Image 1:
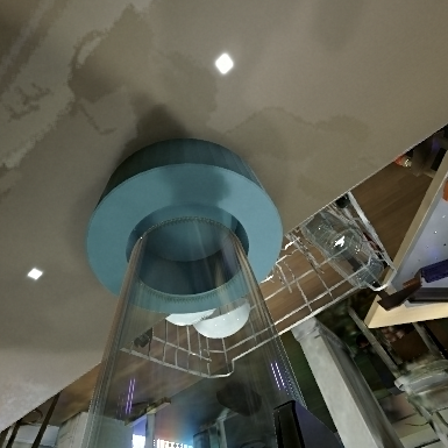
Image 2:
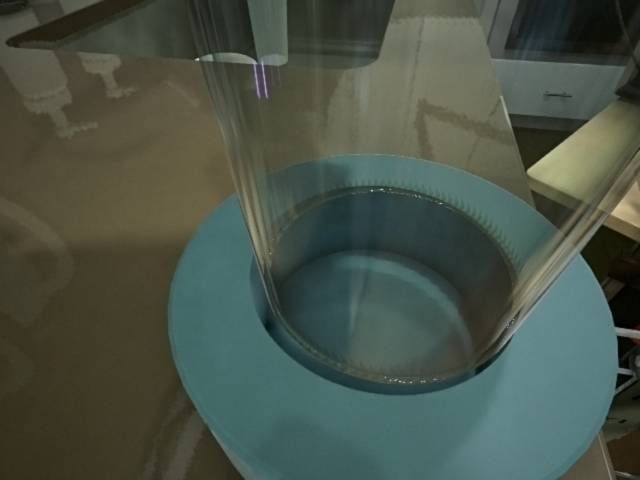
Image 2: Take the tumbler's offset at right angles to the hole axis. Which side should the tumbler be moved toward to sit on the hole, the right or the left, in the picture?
left
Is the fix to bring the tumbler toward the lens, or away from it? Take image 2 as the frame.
Away from the lens, 2 mm.
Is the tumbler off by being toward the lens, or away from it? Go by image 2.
Toward the lens, 2 mm.
